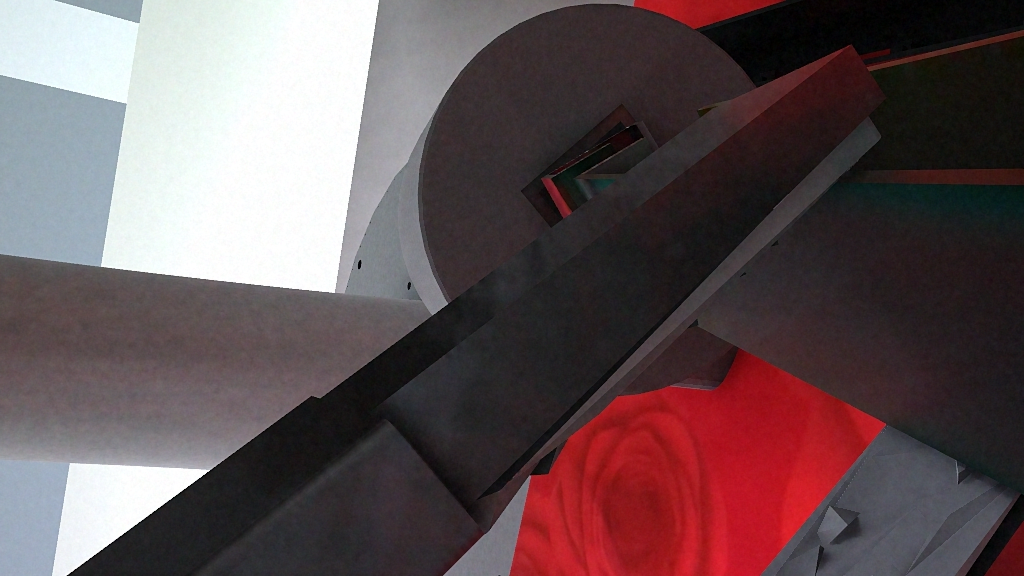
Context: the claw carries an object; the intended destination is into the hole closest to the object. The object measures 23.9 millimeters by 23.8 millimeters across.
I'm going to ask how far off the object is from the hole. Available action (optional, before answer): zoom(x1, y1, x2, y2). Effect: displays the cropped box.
zoom(480, 90, 740, 350)
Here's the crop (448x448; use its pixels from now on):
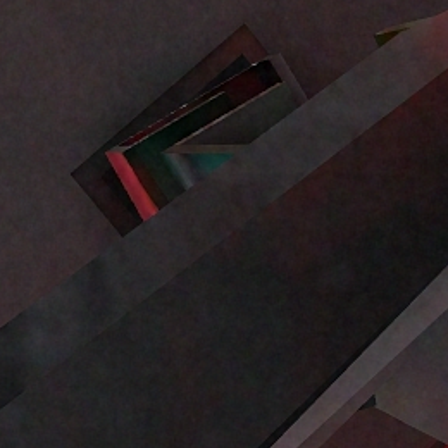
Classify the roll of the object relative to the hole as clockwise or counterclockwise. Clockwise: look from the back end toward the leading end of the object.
clockwise
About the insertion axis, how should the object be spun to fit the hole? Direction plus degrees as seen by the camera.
CCW 9.5°
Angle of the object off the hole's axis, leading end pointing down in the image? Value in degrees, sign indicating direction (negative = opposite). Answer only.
-5.5
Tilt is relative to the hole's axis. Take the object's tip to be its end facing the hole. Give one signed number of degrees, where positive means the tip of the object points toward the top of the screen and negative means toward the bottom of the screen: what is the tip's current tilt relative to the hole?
5.5
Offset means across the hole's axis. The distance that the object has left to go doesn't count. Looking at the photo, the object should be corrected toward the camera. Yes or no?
No
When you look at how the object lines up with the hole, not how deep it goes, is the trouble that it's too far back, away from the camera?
No
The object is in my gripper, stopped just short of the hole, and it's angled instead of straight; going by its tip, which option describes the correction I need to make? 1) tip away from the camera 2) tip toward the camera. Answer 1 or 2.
2
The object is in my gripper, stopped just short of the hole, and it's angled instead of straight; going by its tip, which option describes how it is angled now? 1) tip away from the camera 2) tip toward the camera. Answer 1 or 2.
1
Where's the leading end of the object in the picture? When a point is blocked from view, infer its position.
(232, 186)
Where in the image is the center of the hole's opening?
(232, 189)
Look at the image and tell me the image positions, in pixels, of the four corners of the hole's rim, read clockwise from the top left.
(100, 176), (242, 53), (360, 201), (223, 325)
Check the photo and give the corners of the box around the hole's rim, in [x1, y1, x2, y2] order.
[100, 53, 360, 325]
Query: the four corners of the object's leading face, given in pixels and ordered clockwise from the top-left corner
(104, 152), (268, 55), (356, 219), (196, 315)
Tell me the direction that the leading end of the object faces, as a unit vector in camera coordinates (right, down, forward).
[-0.12, -0.13, 0.98]
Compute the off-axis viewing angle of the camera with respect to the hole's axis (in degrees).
19.8
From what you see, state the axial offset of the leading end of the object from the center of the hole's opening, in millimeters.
4
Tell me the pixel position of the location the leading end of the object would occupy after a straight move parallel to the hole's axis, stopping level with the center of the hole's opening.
(220, 190)
